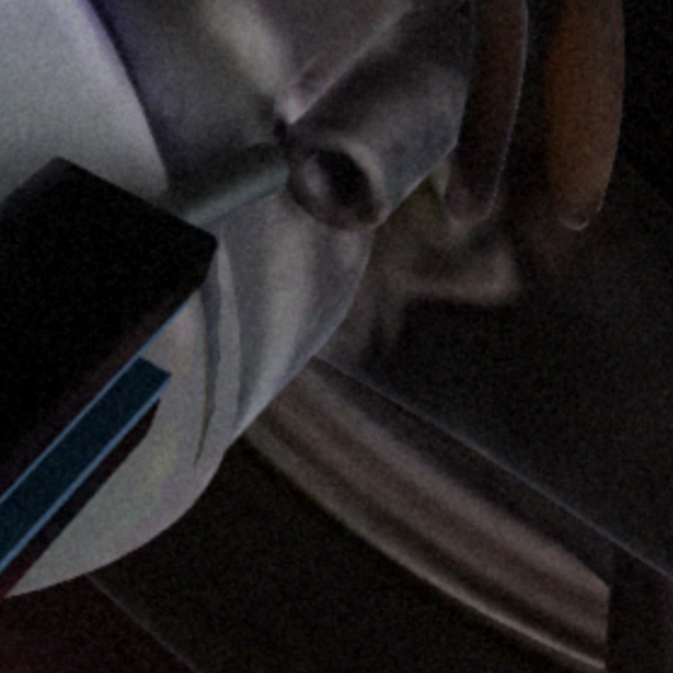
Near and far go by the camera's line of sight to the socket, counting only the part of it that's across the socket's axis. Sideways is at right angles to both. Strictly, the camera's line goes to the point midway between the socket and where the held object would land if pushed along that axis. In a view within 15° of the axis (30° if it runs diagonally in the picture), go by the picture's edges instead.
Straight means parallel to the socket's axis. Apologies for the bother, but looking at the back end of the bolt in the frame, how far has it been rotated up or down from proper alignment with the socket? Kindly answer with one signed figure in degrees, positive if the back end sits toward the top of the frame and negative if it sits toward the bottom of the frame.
+11°

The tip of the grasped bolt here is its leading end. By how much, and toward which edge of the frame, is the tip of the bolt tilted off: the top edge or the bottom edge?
11° toward the bottom edge

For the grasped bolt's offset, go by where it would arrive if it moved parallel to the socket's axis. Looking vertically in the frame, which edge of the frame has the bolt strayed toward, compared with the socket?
The top edge

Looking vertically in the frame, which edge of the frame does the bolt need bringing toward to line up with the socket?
The bottom edge

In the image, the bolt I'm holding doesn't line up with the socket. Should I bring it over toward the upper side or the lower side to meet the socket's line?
lower

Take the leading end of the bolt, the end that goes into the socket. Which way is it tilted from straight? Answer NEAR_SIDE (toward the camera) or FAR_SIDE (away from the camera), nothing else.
FAR_SIDE

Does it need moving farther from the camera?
No.

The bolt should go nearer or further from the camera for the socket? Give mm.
Nearer, 1.8 mm.
